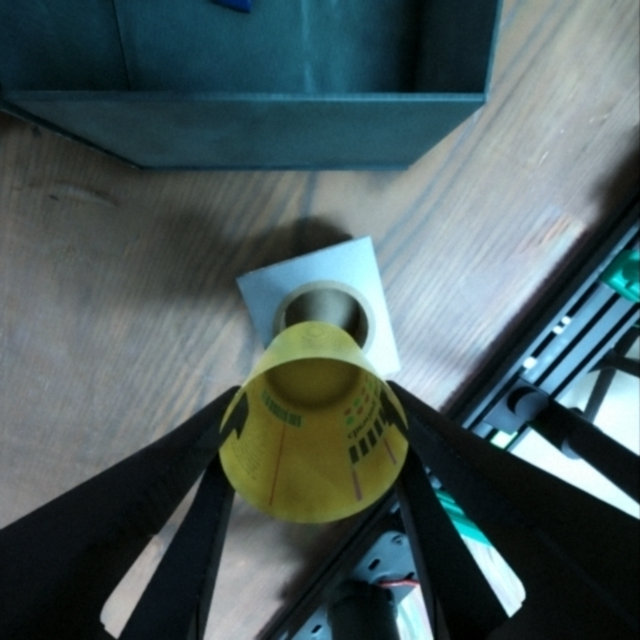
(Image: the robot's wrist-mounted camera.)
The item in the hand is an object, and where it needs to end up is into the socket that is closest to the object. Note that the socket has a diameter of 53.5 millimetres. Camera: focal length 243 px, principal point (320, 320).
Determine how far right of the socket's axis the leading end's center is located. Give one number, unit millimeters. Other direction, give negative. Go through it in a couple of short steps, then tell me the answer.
Leading end at (313, 365), socket at (324, 330)
Gap along the axis ≈ 19.6 mm
Pushed straight in, it lands at (312, 350)
Its miss has a component of 12.8 px left
Scale that way ≈ 1.64 px/mm
Offset = 12.8 / 1.64 = 7.8 mm
Answer: -7.8

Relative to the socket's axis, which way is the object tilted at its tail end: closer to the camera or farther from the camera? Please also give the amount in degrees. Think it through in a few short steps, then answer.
Leading end at (313, 365)
50 mm back along its center line: (314, 418)
If it were straight, that would be at (313, 433)
The difference has a component of 13.8 px closer to the camera
At about 2.48 px/mm, that's 13.8 / 2.48 = 5.6 mm
Its tail end leans asin(5.6 / 50) = 6° that way, so its leading end points farther from the camera
Answer: 6 degrees closer

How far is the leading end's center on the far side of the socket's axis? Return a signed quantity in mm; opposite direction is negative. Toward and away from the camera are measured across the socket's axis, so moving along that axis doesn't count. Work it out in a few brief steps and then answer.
Leading end at (313, 365), socket at (324, 330)
Gap along the axis ≈ 19.6 mm
Pushed straight in, it lands at (312, 350)
Its miss has a component of 19.4 px farther from the camera
Scale that way ≈ 1.54 px/mm
Offset = 19.4 / 1.54 = 12.6 mm
Answer: 12.6
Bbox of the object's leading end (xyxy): [268, 322, 357, 405]
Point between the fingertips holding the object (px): (313, 394)
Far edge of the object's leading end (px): (316, 406)
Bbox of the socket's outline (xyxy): [279, 287, 368, 369]
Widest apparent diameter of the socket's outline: 89 px
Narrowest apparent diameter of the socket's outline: 81 px
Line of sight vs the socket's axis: 19 degrees
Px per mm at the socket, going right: 1.7
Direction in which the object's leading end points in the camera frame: [-0.04, -0.17, 0.98]
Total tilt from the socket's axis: 6 degrees
